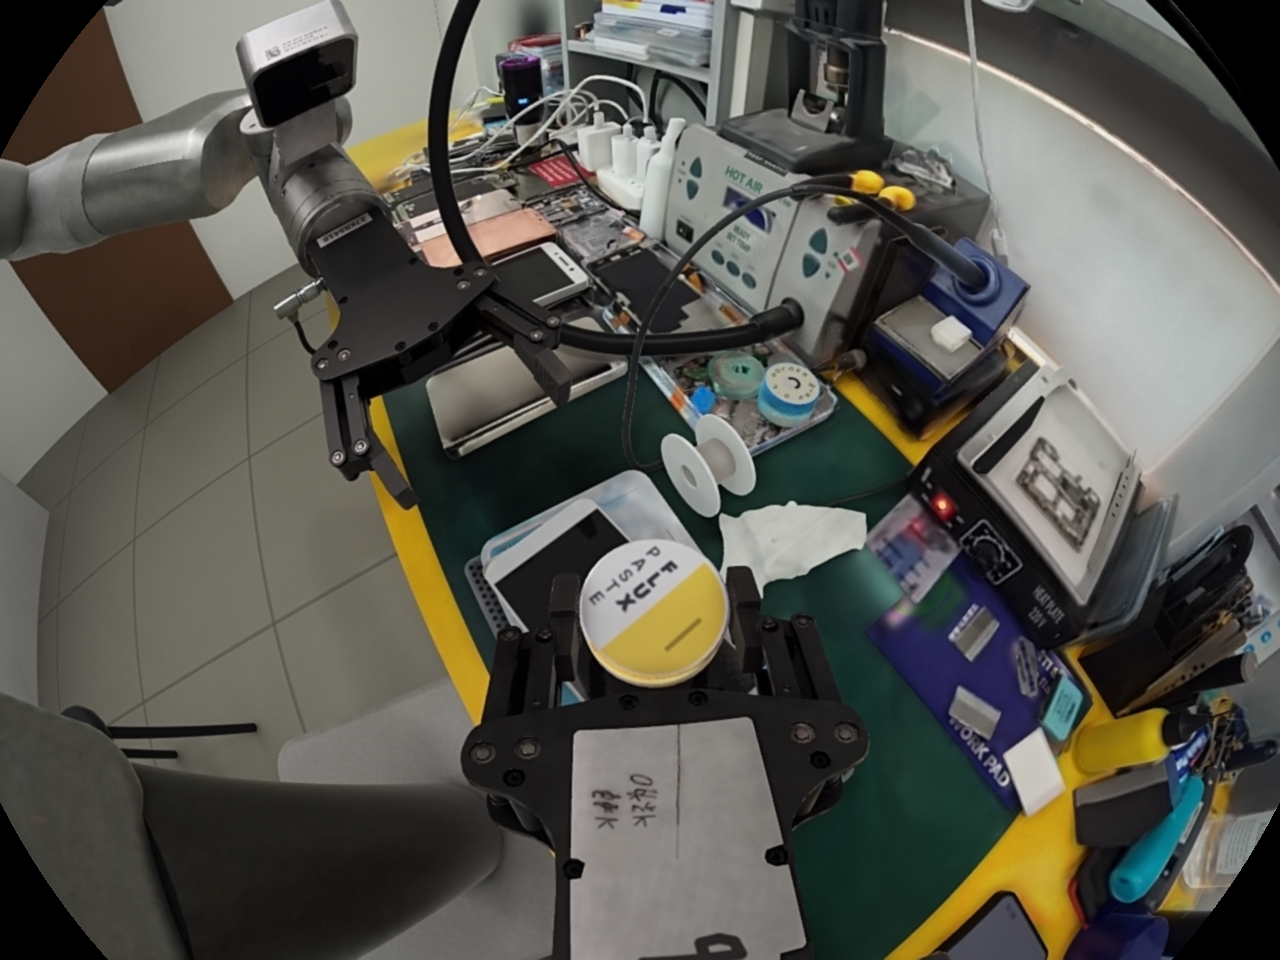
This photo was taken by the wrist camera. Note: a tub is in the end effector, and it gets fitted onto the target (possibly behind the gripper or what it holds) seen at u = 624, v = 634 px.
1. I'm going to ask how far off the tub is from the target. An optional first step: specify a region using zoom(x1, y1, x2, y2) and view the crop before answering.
zoom(400, 320, 1040, 960)
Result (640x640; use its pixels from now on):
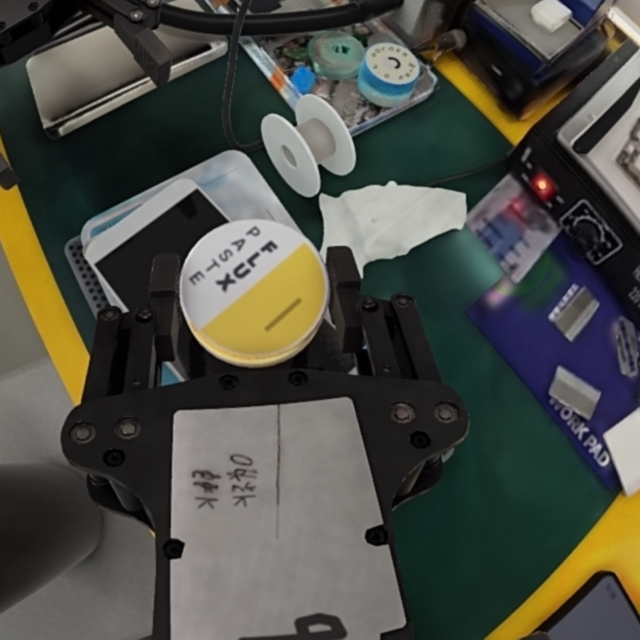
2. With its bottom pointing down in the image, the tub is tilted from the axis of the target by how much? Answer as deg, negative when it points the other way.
2
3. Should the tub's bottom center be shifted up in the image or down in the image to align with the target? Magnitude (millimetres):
5.9 mm up
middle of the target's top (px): (224, 314)
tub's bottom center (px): (254, 300)
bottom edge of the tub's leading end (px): (254, 368)
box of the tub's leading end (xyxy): [184, 237, 323, 367]
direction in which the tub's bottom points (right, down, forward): [0.01, 0.56, 0.83]
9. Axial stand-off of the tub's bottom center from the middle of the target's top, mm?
Can't tell exactly when looking along the axis: roughly 40 to 63 mm. A side view would help.
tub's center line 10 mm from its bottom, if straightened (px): (254, 292)
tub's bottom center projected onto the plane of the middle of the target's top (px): (250, 327)
